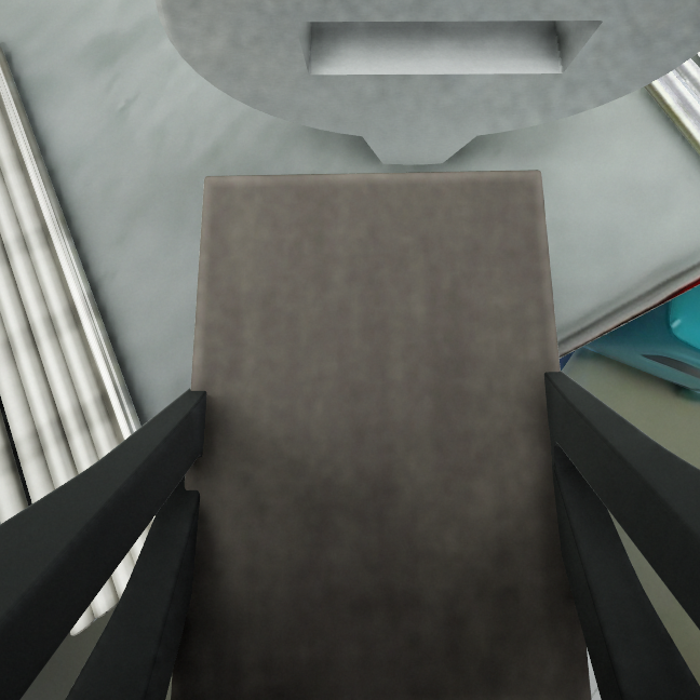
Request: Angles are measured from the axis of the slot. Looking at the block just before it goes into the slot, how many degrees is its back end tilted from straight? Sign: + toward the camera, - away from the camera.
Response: -6°
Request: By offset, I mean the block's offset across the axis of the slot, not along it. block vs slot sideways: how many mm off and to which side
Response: 17.4 mm, left
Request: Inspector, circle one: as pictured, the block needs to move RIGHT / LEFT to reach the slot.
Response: Right
